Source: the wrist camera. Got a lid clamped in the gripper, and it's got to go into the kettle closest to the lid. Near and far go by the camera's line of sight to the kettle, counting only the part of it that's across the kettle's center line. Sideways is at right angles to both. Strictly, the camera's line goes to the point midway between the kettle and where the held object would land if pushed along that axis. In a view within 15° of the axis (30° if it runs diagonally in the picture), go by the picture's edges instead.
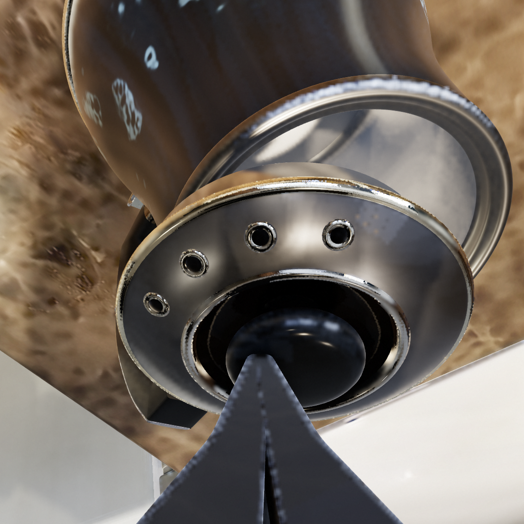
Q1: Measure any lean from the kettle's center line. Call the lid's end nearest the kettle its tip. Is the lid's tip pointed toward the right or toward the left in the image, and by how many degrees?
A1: Toward the right, 9.7°
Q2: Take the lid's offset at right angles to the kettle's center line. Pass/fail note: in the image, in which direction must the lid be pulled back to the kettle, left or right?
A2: Right
